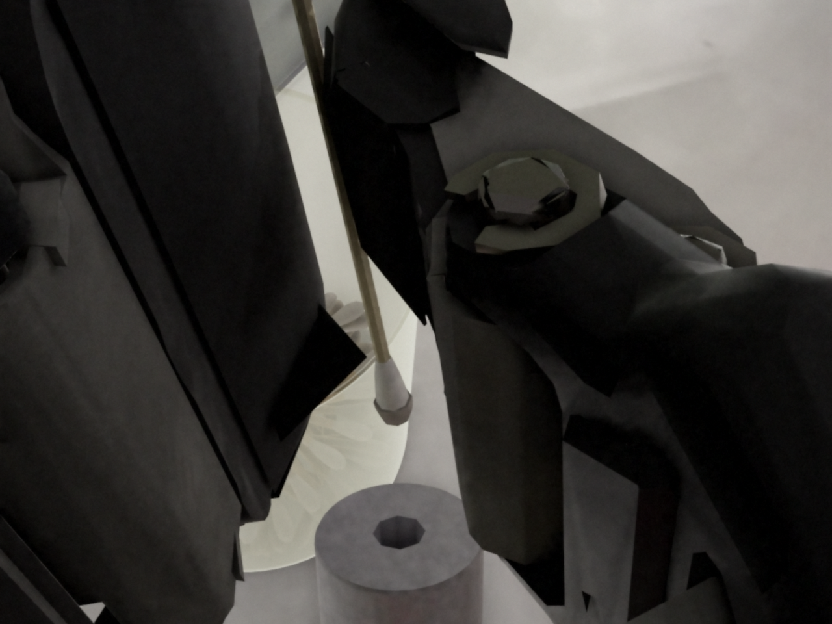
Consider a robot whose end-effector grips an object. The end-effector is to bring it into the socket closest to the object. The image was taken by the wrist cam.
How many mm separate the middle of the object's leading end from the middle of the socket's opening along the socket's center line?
24.0 mm
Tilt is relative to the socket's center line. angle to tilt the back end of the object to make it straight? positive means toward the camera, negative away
-15°
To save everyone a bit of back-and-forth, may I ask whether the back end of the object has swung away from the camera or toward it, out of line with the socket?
Toward
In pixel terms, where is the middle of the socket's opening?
[399, 532]
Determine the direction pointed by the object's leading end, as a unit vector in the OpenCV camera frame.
[0.14, 0.76, 0.64]
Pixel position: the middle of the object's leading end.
[397, 420]
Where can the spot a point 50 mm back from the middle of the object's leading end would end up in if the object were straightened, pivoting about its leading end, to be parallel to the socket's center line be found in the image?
[387, 80]
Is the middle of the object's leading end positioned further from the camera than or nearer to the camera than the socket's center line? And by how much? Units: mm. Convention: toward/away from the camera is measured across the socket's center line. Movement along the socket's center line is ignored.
Nearer, 4.2 mm
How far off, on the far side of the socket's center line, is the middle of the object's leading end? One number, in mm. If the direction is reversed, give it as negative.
-4.2
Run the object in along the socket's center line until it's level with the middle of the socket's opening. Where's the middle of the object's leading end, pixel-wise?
[401, 548]
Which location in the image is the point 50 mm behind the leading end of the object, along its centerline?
[329, 121]
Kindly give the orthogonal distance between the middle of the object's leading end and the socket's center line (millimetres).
4.2 mm
